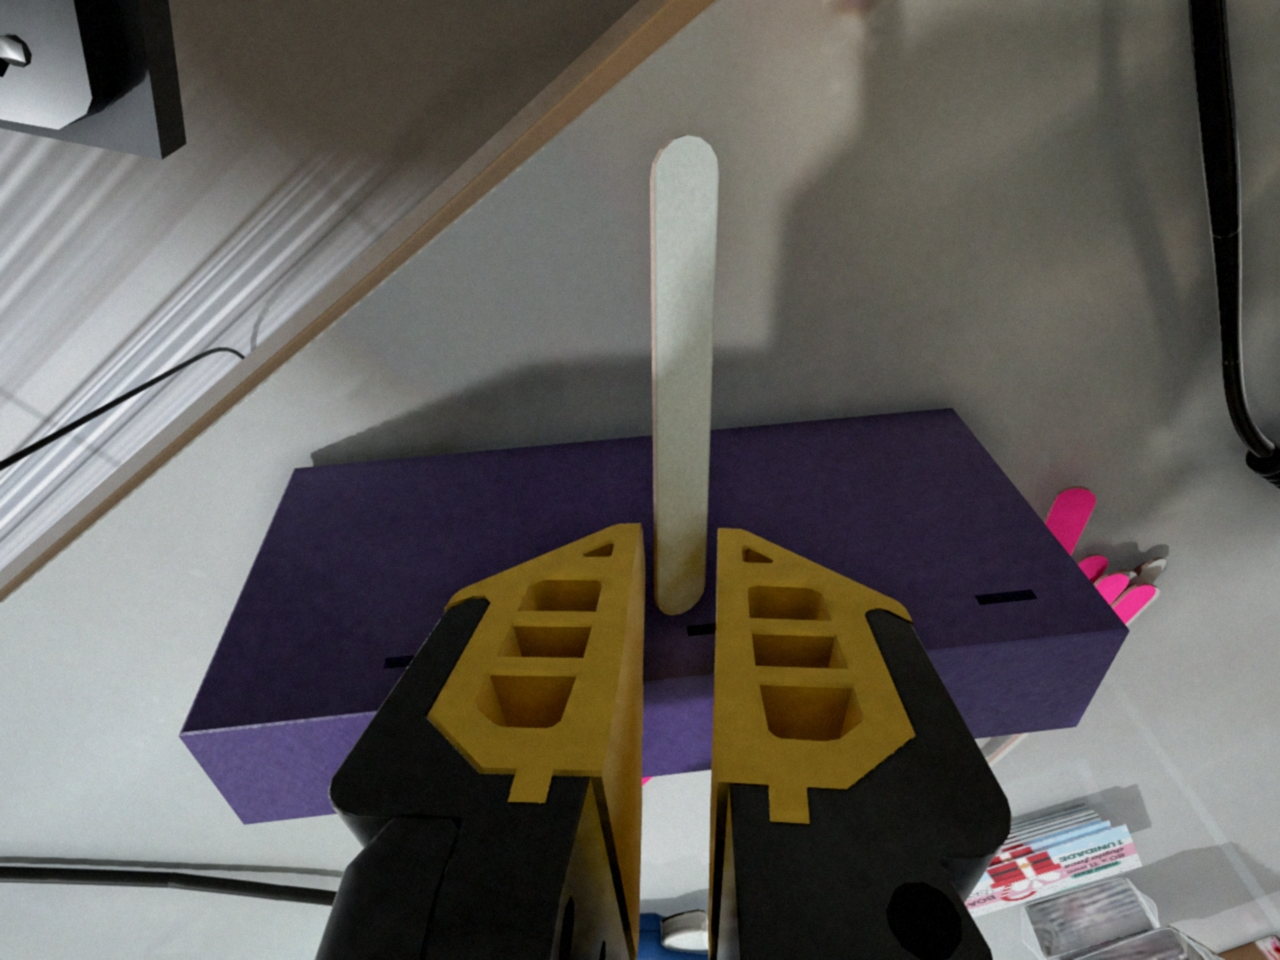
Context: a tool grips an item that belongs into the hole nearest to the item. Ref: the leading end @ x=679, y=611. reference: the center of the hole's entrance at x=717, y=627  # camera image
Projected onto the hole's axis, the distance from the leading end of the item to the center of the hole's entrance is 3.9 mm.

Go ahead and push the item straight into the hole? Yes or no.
No. Swing the item's back end 8° closer to the camera, pivoting on its leading end. Twist it 22° clockwise, as seen from its back end. Move the item 7 mm right. Then guide it straight in.
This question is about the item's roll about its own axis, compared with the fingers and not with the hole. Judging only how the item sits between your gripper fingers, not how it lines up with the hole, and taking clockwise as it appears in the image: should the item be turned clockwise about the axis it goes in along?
Yes
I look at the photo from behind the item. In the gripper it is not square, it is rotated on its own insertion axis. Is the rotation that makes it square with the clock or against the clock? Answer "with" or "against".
with
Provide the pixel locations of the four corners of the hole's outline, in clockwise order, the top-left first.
x=686, y=626, x=746, y=619, x=748, y=629, x=688, y=636
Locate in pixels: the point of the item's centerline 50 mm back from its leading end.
x=682, y=359
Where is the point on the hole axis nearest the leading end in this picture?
x=718, y=613
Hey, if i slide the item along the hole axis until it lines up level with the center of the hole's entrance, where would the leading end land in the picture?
x=680, y=625
